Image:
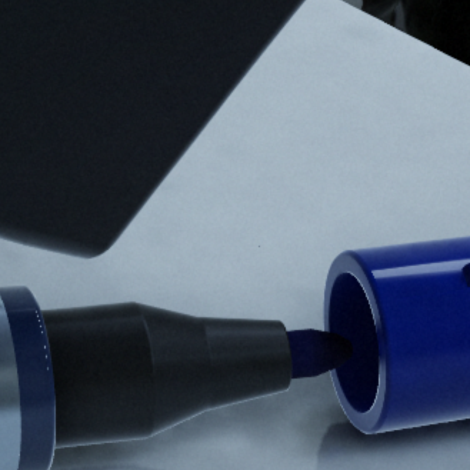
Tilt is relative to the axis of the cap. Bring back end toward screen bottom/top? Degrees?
Toward screen bottom, 2.0°

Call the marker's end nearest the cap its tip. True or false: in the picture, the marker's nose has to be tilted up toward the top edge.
True

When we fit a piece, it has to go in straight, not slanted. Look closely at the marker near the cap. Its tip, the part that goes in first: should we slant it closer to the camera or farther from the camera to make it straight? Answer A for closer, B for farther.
B
